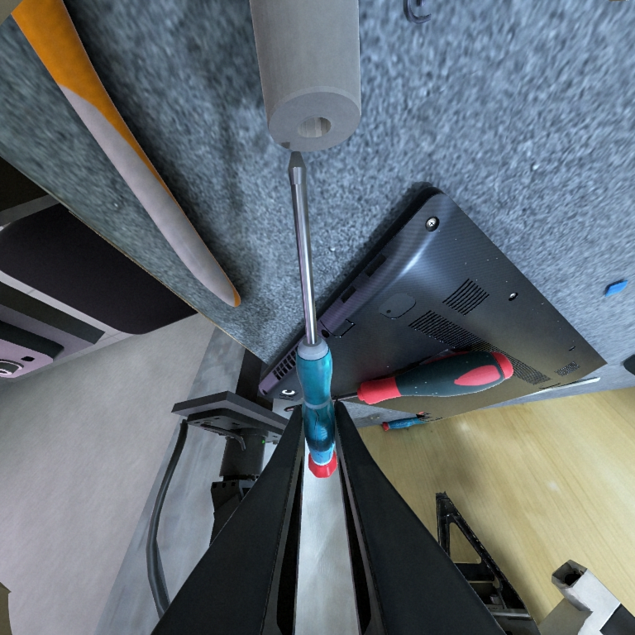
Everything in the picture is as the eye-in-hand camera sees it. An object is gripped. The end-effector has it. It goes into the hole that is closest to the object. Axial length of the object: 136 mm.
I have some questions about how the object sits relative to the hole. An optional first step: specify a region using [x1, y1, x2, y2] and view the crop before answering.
[170, 80, 370, 280]
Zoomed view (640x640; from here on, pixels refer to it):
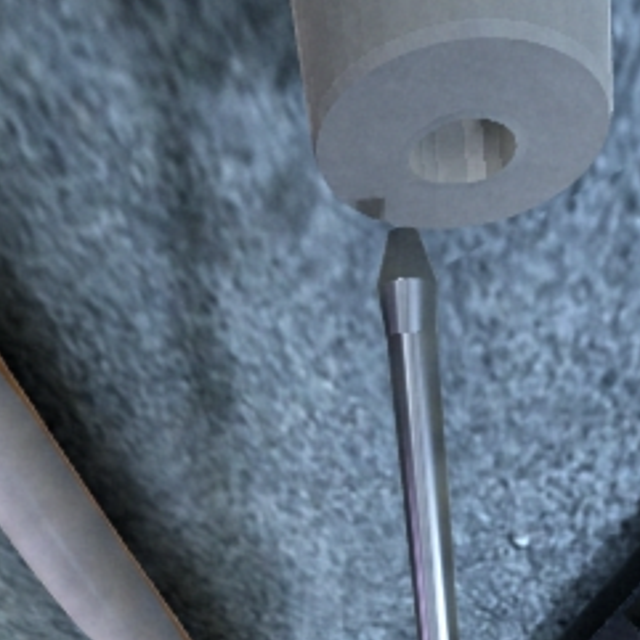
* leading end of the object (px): (402, 229)
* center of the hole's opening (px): (462, 154)
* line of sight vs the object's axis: 78°
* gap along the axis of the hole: 3 mm
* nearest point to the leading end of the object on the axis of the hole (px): (467, 209)
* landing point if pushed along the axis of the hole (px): (396, 177)
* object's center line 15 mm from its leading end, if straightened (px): (429, 468)

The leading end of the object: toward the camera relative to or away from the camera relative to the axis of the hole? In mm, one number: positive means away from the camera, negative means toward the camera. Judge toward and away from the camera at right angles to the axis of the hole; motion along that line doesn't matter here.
+2

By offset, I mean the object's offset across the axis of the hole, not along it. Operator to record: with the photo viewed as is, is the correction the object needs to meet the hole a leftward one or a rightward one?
Rightward

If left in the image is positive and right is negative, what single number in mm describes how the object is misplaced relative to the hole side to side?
+4 mm

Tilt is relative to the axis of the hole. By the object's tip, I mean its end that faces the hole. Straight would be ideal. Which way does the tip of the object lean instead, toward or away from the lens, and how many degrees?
Toward the lens, 11°

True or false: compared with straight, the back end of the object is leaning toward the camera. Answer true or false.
false

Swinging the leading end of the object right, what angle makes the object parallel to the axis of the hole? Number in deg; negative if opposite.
-1
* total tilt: 11°
